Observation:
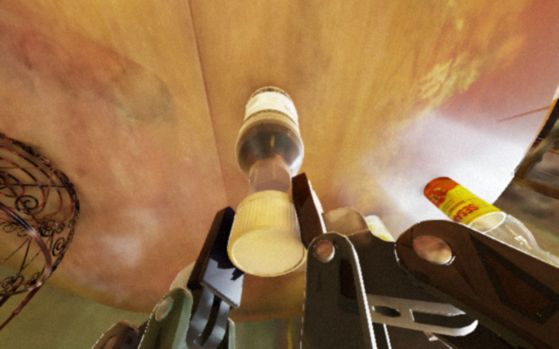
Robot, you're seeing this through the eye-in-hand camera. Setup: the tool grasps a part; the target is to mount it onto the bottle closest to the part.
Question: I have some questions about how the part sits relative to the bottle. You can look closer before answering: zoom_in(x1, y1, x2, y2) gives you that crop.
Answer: zoom_in(220, 140, 340, 260)
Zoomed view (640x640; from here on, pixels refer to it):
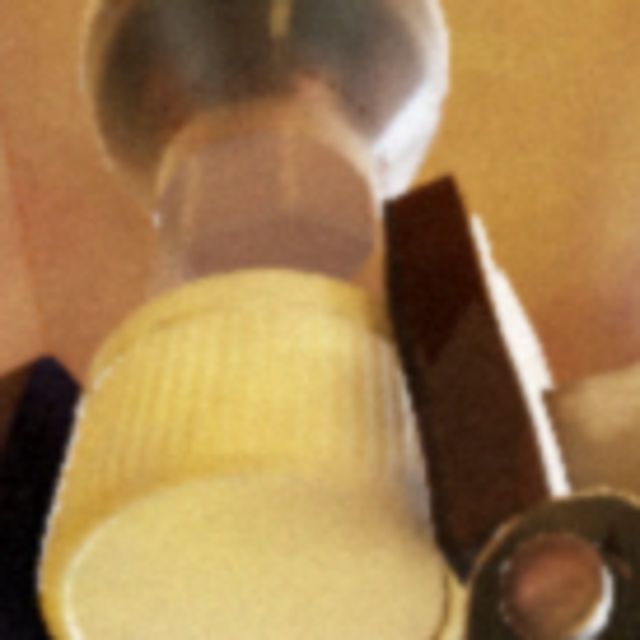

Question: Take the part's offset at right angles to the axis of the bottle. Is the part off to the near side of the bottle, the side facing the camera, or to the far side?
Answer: far

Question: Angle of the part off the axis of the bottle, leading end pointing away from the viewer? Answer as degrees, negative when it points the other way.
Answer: 1

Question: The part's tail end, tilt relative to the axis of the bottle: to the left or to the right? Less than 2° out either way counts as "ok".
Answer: ok

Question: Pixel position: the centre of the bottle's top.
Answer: (283, 317)

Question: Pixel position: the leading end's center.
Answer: (267, 417)

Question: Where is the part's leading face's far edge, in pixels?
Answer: (271, 539)

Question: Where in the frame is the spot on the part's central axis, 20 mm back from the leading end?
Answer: (266, 615)

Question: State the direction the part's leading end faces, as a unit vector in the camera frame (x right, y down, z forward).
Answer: [-0.04, -0.51, 0.86]

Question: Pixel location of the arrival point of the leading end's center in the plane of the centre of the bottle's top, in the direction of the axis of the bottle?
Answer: (266, 332)

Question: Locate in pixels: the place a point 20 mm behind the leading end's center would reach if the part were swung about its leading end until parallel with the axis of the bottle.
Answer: (270, 618)

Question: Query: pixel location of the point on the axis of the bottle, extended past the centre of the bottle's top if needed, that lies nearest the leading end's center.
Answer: (286, 401)
